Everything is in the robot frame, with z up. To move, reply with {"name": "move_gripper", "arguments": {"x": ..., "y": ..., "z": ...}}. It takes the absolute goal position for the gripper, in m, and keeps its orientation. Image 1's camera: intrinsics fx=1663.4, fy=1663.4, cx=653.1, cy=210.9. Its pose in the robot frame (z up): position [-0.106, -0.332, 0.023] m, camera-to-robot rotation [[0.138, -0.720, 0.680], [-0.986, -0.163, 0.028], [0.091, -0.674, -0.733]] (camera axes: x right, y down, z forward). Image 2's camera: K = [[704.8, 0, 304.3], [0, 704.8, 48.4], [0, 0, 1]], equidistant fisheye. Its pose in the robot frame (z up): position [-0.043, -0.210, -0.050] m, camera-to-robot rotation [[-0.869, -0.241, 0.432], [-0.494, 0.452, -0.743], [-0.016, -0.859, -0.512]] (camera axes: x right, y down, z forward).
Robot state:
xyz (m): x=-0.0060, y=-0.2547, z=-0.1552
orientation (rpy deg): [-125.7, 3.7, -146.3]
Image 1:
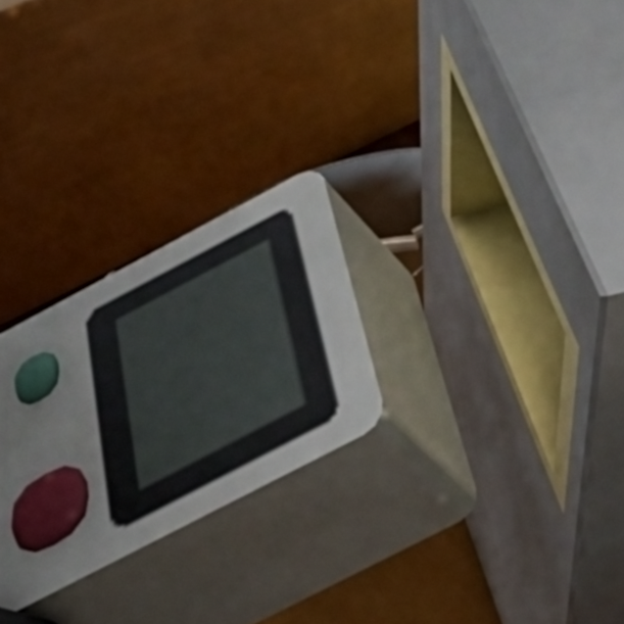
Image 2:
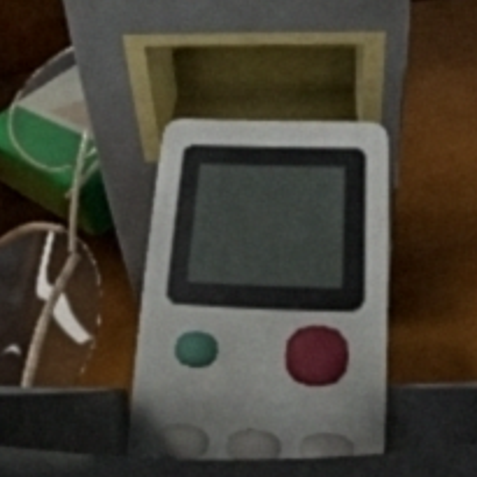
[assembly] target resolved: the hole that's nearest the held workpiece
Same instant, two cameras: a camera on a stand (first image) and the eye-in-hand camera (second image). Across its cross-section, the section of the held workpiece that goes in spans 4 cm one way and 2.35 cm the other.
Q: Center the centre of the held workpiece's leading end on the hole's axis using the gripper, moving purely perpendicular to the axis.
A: {"name": "move_gripper", "arguments": {"x": -0.0012, "y": -0.2520, "z": -0.1544}}
